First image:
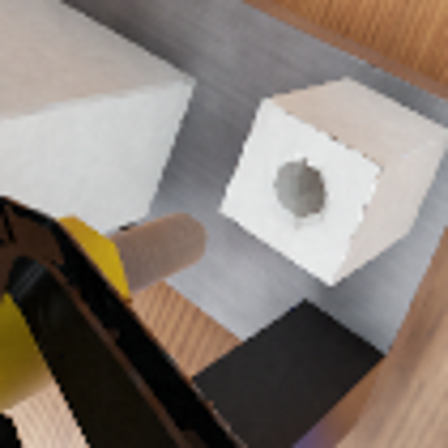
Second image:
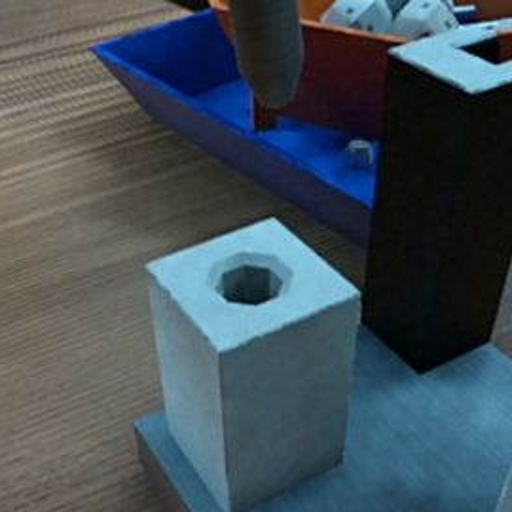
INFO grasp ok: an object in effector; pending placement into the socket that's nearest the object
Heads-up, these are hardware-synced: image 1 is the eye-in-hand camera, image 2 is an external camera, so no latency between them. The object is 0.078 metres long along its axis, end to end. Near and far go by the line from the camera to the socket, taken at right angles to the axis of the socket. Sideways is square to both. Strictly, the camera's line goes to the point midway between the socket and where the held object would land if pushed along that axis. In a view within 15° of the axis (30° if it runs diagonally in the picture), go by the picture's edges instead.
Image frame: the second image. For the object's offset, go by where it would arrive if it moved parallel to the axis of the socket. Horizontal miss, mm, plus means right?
4.1 mm
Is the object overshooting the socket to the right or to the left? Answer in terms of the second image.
right
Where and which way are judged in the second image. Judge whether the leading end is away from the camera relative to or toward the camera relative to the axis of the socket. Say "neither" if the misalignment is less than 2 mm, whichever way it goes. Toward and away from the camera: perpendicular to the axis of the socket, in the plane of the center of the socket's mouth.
neither
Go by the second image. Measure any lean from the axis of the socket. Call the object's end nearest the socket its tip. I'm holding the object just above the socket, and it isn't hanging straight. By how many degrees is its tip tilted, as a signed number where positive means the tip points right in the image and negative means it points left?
8°
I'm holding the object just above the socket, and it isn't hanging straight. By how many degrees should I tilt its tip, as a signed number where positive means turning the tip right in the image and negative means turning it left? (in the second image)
-8°
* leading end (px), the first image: (195, 233)
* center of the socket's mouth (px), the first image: (296, 190)
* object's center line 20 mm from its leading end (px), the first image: (134, 259)
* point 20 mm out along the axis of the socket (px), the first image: (241, 214)
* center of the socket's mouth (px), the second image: (249, 277)
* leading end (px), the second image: (276, 101)
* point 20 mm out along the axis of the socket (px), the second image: (245, 158)
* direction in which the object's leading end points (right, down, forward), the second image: [0.19, 0.73, 0.65]
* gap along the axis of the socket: 28.2 mm
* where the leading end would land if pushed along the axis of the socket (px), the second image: (276, 279)
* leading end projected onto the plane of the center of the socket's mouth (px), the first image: (277, 197)
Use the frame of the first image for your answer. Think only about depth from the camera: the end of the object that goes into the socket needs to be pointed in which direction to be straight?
Toward the camera
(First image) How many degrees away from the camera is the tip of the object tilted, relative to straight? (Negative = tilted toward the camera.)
8°
